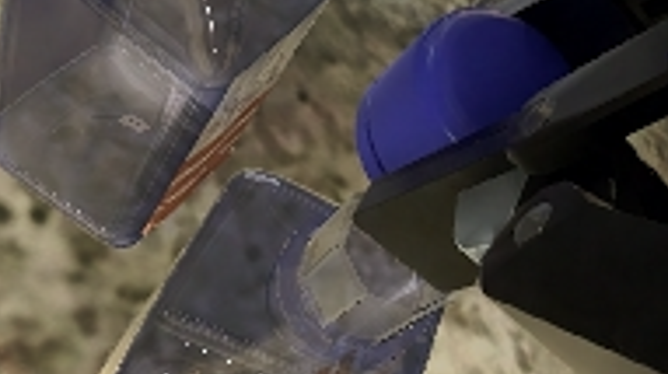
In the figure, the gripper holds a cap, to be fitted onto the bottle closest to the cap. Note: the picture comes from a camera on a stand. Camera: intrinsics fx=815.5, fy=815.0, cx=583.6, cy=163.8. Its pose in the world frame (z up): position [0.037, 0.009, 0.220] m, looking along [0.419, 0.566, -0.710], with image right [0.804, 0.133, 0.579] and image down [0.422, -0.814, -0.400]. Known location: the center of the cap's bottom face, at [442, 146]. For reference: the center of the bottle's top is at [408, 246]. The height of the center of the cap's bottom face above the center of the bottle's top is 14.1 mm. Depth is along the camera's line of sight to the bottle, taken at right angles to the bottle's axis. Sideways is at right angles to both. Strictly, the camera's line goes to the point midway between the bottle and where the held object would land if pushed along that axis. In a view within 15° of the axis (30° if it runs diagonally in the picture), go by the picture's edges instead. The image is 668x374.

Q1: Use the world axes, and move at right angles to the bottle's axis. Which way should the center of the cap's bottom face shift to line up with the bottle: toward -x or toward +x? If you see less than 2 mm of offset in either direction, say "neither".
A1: +x

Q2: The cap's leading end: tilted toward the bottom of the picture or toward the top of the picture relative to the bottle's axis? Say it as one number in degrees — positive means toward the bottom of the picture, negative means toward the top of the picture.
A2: -2
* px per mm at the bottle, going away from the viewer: 4.9
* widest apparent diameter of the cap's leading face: 185 px
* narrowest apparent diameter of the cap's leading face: 145 px

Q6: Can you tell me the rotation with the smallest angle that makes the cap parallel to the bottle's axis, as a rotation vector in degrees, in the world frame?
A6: [0, -2, 0]
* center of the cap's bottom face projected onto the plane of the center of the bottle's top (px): [407, 178]

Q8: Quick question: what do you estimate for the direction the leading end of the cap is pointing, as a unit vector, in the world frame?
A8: [-0.03, 0.00, -1.00]
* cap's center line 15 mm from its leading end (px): [488, 108]

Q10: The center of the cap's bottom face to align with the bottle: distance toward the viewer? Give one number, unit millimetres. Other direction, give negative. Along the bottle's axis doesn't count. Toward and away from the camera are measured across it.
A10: +9
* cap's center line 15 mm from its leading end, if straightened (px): [485, 107]
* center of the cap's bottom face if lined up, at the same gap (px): [444, 218]

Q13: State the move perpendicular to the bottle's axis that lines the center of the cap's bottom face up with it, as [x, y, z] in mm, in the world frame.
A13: [3.7, -12.7, 0.0]
